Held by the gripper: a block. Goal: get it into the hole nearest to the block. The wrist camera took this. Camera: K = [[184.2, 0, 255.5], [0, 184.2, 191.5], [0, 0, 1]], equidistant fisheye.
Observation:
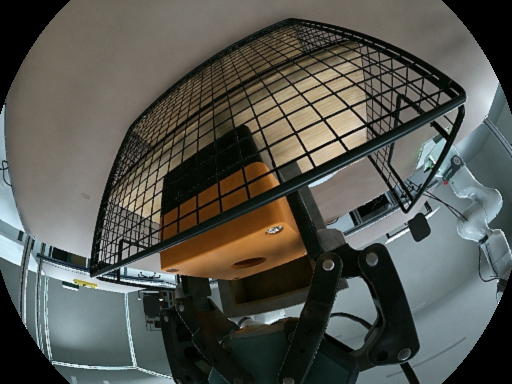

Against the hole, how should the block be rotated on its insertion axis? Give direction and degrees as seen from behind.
Clockwise 2°
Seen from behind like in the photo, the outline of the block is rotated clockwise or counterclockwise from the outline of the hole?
counterclockwise
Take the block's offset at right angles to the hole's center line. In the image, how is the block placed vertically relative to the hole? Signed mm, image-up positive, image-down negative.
+21.8 mm
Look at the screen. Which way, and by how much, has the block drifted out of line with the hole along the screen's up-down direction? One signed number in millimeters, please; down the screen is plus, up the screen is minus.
-21.8 mm
